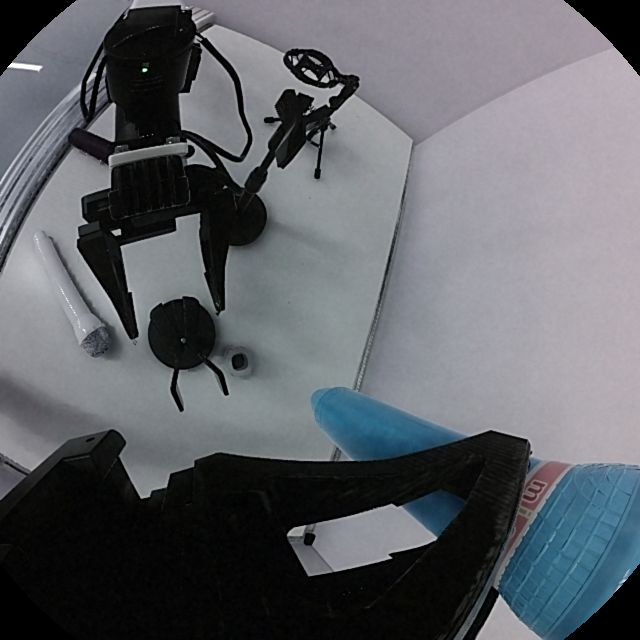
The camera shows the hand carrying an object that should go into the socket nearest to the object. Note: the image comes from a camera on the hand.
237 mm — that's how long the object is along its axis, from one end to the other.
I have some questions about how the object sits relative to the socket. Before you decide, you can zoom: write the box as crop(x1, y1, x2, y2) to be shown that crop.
crop(190, 290, 450, 550)
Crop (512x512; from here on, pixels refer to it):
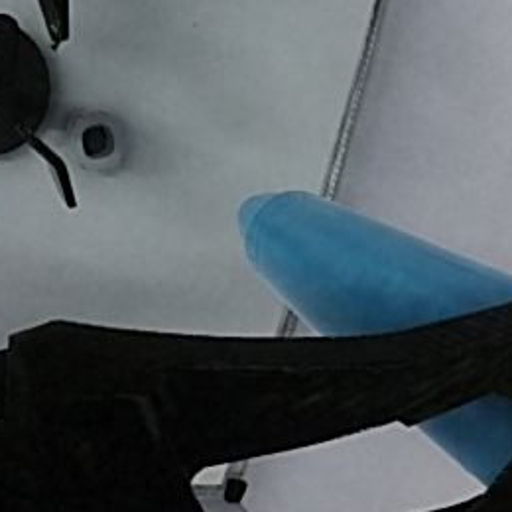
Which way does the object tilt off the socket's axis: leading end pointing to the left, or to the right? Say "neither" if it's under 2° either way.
right
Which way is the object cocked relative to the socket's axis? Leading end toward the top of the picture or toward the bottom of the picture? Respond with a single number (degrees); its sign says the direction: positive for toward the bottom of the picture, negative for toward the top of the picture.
-1
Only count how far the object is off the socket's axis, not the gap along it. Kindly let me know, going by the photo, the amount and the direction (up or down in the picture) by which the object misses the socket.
Down, 7.5 mm
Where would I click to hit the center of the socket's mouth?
(98, 142)
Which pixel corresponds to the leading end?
(256, 213)
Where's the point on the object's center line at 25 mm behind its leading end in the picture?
(280, 230)
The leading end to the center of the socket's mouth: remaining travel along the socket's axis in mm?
Can't tell exactly when looking along the axis: about 222 to 266 mm. A look from the side would settle it.
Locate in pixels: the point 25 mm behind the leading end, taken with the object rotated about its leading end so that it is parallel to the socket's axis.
(291, 227)
